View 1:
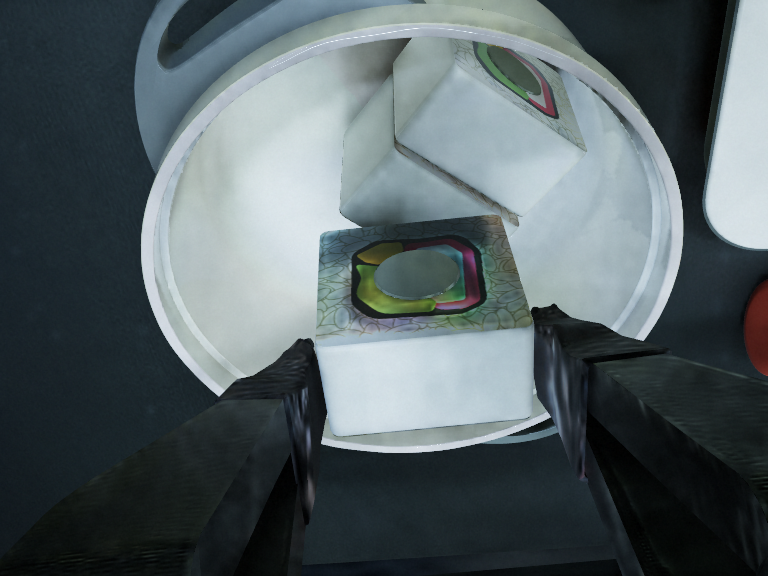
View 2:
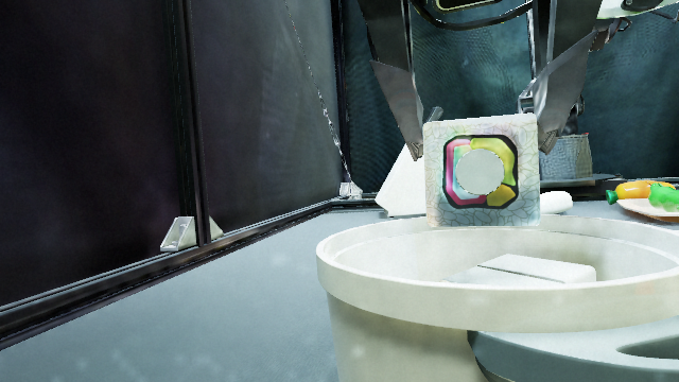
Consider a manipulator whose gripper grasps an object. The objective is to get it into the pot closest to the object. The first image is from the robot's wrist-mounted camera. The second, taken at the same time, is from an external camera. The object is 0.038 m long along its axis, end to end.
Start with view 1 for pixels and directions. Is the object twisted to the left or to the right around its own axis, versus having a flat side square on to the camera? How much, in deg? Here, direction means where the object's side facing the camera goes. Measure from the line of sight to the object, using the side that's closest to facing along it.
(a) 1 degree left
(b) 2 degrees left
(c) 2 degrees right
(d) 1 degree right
c
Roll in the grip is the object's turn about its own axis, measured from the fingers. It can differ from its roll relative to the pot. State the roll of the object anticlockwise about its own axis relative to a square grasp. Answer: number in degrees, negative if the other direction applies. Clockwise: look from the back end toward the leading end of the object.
0
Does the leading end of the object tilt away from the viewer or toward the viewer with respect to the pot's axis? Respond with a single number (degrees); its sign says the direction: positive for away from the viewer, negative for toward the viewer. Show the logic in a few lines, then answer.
If it were straight, the object would be seen about 38° from end-on
It's seen about 34° from end-on
Its back end leans 38 - 34 = 4° toward the viewer, so its leading end points away from the viewer
So: +4
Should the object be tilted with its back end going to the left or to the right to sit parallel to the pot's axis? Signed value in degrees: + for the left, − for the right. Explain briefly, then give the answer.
Leading end at x=413, y=265
30 mm back along its center line: x=425, y=357
If it were straight, that would be at x=424, y=367
The difference has a component of 2.3 px to the right
At about 5.5 px/mm, that's 2.3 / 5.5 = 0.4 mm
Its back end leans asin(0.4 / 30) = 1° that way, so its leading end points to the left
So: +1
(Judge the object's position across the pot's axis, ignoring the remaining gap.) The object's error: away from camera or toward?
Toward the camera.
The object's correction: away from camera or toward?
Away from the camera.
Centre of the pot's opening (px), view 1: x=413, y=282
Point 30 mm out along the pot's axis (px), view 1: x=423, y=381
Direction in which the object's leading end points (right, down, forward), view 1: [-0.04, -0.58, 0.82]
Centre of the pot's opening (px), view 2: x=480, y=235
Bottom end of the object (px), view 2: x=479, y=224
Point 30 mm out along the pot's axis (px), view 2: x=476, y=150
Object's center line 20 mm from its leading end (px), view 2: x=477, y=170
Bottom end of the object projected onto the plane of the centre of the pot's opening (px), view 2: x=480, y=232
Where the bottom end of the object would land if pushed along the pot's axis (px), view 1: x=412, y=257
